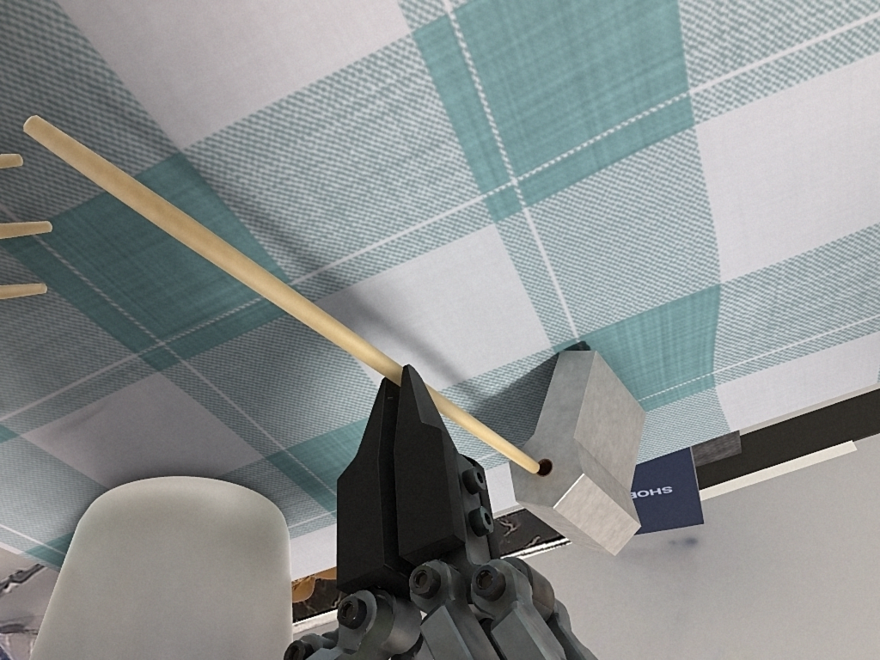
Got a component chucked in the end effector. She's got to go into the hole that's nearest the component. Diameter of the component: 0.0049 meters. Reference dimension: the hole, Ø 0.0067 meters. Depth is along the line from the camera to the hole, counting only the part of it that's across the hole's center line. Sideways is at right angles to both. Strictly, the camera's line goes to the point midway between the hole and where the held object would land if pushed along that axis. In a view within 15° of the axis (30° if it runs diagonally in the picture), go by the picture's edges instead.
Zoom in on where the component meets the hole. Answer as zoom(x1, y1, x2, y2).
zoom(480, 410, 580, 510)
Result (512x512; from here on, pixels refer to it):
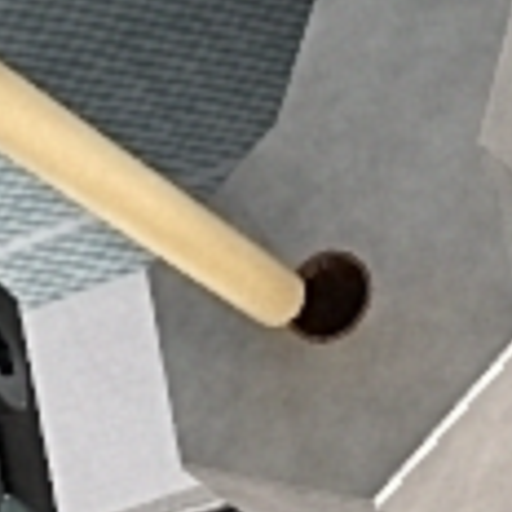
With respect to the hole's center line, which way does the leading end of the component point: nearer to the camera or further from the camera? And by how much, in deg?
11° further
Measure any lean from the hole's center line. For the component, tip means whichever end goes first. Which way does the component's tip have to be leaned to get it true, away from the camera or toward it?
Toward
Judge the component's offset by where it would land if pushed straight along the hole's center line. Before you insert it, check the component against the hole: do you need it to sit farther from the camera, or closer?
Closer
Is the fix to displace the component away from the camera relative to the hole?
No
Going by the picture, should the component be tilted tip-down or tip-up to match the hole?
tip-down
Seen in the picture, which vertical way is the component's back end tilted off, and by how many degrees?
Down, 2°
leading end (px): [277, 296]
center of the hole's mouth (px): [327, 296]
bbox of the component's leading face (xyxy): [248, 266, 306, 327]
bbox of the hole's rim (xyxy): [288, 256, 366, 337]
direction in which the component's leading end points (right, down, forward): [0.50, 0.44, 0.75]
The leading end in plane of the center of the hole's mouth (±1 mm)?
yes
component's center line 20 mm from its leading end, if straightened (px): [149, 190]
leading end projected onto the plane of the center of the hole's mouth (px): [280, 298]
